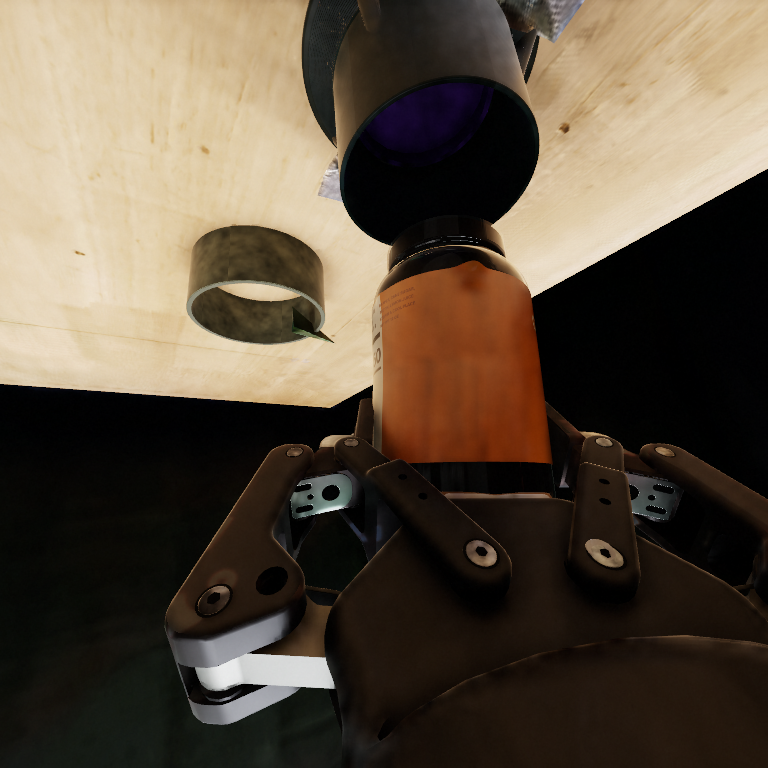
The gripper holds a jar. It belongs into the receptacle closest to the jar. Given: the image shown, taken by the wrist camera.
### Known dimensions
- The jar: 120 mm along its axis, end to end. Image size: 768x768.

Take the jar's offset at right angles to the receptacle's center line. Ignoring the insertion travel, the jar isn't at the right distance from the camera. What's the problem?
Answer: It's too far from the camera.
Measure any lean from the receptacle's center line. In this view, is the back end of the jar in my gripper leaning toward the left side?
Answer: Yes
